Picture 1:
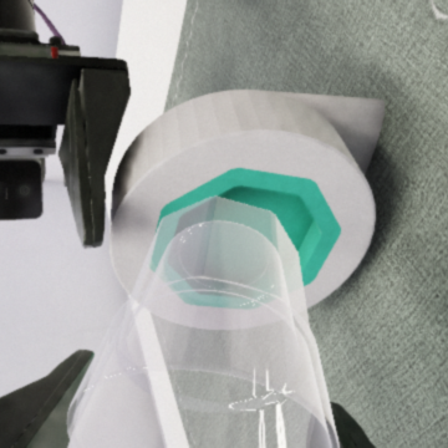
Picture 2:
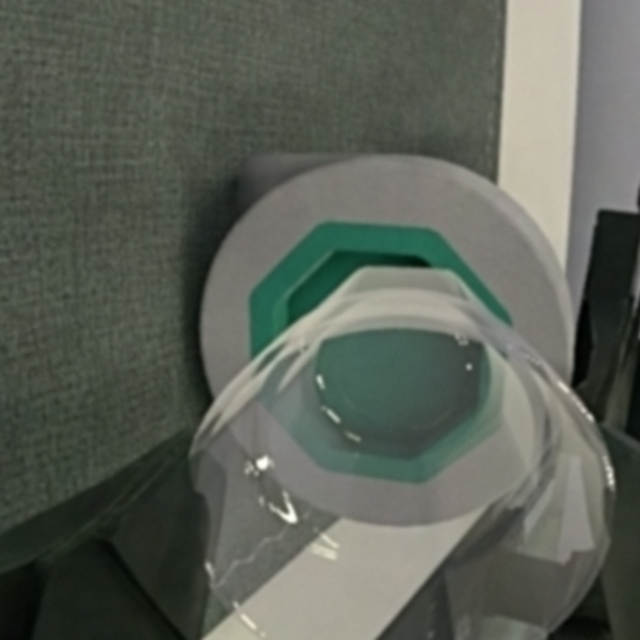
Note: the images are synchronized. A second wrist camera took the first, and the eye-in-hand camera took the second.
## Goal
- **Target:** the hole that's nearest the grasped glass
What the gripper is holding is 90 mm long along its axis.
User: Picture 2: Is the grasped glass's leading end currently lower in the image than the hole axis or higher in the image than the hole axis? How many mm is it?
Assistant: 0.1 mm lower
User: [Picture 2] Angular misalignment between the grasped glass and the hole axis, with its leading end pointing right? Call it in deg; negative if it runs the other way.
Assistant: -12.9
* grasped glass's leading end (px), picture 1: [223, 256]
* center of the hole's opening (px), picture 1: [244, 248]
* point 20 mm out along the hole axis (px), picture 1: [252, 279]
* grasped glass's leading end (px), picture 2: [402, 368]
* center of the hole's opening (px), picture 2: [373, 358]
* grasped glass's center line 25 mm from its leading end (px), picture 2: [402, 399]
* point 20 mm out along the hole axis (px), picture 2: [354, 380]
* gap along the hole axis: 6.8 mm
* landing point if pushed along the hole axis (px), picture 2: [408, 361]
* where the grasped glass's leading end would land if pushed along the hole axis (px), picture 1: [221, 246]
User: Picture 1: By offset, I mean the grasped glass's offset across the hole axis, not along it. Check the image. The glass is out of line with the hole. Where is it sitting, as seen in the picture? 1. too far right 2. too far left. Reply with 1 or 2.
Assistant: 2
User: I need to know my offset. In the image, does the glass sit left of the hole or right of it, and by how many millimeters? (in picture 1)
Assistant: Left of it, 10.3 mm
